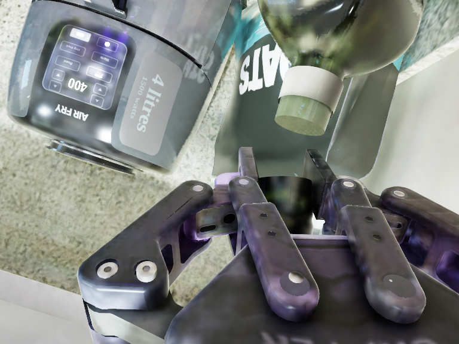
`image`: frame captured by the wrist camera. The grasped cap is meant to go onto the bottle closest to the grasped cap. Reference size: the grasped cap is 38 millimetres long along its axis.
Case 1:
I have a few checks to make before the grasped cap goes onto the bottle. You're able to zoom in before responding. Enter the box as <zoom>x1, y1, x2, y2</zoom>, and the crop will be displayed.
<zoom>200, 90, 350, 240</zoom>
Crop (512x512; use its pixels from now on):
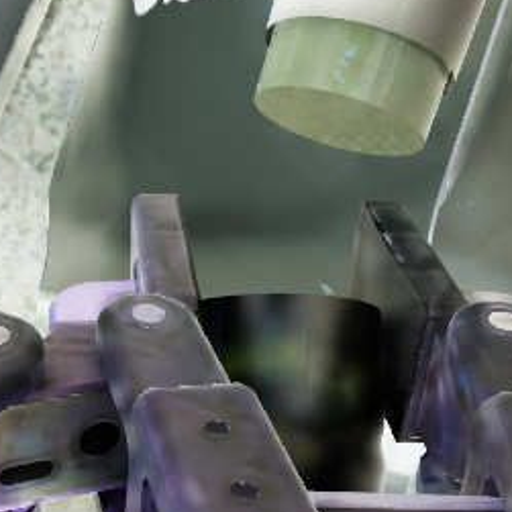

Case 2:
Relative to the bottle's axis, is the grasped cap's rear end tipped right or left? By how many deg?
Right, 18°

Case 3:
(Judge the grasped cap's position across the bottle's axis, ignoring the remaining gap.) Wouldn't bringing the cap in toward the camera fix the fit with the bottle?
No

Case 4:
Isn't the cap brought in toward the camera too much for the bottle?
Yes

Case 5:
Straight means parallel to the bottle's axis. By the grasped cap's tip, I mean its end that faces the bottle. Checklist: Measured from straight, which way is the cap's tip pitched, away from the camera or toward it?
The tip is pitched 5° away from the camera.

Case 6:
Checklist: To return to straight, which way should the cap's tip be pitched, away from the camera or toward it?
The tip should be pitched 5° toward the camera.
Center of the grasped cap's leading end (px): (275, 314)
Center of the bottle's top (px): (337, 122)
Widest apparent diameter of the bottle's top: 178 px
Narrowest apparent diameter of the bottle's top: 53 px
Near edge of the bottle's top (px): (346, 95)
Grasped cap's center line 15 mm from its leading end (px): (276, 416)
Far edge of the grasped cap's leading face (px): (271, 332)
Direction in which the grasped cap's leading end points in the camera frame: [0.03, -0.98, 0.22]
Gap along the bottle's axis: 32.4 mm
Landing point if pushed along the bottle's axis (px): (340, 112)
